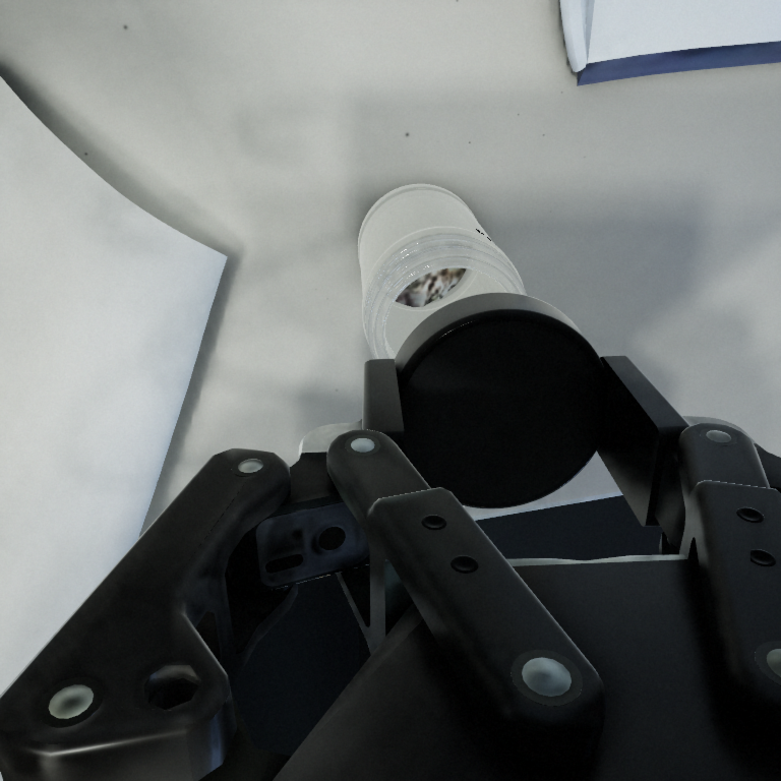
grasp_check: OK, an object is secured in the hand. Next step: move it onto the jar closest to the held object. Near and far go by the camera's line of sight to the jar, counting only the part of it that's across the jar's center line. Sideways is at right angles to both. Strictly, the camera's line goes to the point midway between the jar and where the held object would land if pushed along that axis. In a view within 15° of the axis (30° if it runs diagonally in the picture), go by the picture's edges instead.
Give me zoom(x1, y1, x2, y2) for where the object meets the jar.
zoom(320, 160, 670, 510)
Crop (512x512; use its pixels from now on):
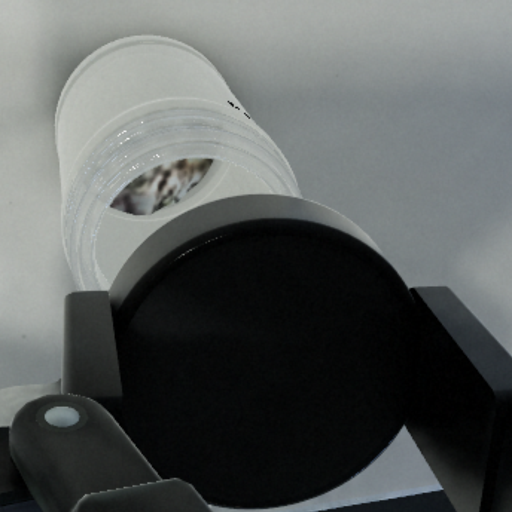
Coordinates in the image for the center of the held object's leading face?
(250, 340)
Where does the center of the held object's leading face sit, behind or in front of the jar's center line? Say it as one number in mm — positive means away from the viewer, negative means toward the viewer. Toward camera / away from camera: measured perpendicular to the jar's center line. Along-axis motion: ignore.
5.8
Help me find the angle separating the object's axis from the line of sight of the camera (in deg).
27
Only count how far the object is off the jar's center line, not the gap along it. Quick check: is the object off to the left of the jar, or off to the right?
It's off to the right.
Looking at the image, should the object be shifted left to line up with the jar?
Yes
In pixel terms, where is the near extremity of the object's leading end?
(196, 205)
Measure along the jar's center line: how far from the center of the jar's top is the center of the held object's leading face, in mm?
28.5 mm
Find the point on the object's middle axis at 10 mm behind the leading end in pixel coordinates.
(261, 367)
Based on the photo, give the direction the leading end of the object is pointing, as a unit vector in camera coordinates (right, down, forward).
[-0.05, -0.42, 0.91]
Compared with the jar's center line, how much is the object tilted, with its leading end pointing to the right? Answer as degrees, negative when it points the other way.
0
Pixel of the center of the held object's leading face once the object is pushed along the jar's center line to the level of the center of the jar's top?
(222, 275)
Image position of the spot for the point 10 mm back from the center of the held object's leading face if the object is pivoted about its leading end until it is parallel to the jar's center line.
(261, 367)
